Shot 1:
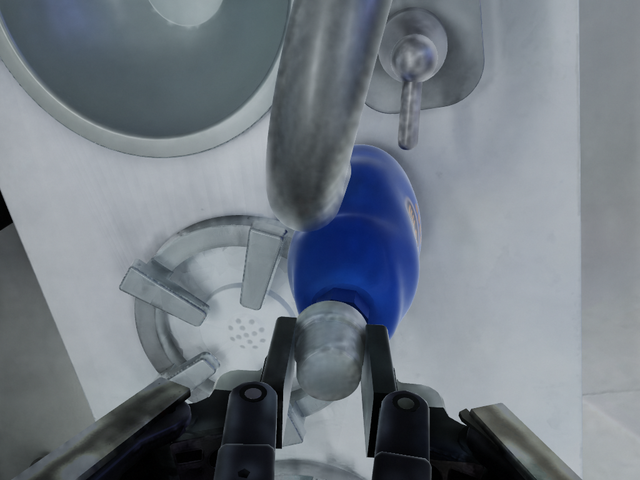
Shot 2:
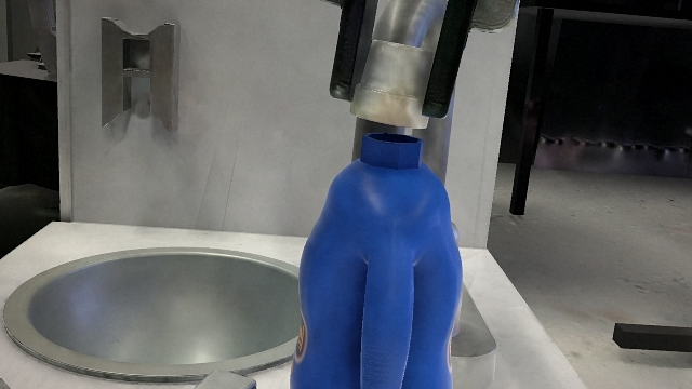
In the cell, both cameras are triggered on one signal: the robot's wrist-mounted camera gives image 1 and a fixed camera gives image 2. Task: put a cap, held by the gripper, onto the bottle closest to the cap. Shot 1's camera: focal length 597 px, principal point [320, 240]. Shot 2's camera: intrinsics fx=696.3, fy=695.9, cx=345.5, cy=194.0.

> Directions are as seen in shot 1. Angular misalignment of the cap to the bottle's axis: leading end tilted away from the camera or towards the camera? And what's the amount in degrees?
away, 2 deg

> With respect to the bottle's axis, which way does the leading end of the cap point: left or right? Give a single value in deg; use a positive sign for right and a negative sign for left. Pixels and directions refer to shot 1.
-6

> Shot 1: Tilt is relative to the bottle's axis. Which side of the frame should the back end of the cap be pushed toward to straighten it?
Left

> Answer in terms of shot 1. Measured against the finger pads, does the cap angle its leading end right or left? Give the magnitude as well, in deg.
left, 1 deg
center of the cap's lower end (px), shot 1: [330, 332]
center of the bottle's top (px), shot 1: [339, 324]
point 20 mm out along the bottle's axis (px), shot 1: [331, 359]
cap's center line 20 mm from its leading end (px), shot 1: [329, 369]
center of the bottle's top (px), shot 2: [393, 137]
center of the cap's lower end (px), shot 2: [387, 120]
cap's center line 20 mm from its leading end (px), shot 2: [401, 56]
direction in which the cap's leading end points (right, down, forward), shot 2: [-0.19, 0.95, 0.24]
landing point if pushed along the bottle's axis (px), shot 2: [386, 136]
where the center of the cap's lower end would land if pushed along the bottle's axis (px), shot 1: [332, 324]
